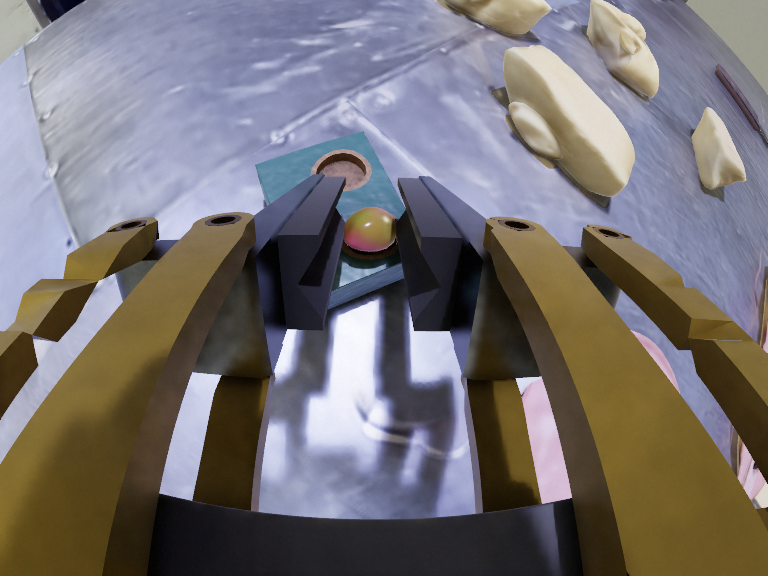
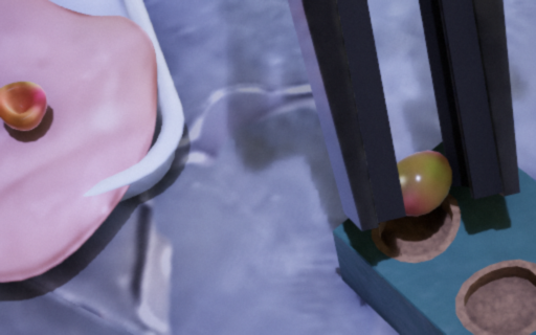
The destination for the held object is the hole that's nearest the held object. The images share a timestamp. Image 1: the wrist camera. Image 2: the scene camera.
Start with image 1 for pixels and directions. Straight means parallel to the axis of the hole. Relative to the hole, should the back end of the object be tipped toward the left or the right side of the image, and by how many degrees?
Toward the left side, 8 degrees

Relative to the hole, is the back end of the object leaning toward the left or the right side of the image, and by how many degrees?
Toward the right side, 8 degrees

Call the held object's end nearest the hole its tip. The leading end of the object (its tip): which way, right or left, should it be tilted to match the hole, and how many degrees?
Right, 8°

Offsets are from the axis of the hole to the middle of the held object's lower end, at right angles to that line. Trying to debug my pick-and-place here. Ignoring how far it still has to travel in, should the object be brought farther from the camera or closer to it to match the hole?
Farther

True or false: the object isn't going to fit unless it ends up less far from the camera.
False

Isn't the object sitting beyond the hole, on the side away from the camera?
No

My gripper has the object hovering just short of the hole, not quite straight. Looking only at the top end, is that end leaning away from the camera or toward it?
Away from the camera.

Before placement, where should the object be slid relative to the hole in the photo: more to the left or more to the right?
It should be slid more to the right.

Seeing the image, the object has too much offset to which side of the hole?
The left
